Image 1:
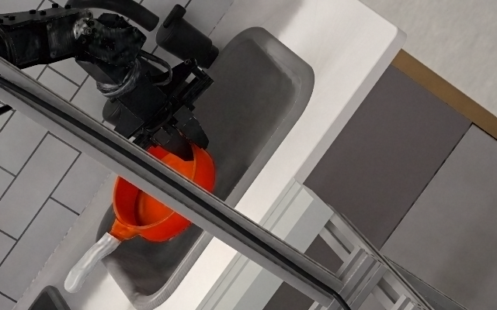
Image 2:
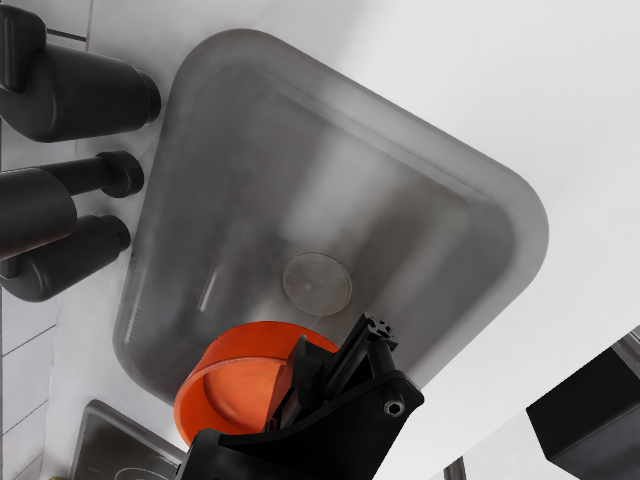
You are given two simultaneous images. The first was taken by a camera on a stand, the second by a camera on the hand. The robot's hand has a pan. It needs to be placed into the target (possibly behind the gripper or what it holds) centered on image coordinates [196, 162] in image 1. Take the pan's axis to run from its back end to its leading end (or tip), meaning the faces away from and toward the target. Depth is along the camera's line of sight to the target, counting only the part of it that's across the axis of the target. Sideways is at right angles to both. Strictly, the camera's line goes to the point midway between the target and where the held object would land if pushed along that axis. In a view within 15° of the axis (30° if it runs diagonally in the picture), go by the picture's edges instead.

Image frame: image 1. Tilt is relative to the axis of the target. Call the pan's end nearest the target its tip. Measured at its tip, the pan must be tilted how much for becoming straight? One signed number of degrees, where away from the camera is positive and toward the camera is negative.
-12.6°
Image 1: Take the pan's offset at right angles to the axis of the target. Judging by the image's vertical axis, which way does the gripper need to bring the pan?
Up
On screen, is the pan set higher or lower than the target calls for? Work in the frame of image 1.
lower
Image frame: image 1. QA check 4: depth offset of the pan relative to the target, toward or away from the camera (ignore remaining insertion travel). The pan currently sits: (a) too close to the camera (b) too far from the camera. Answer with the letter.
a
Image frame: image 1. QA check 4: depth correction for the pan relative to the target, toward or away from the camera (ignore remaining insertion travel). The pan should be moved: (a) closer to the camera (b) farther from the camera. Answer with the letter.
b
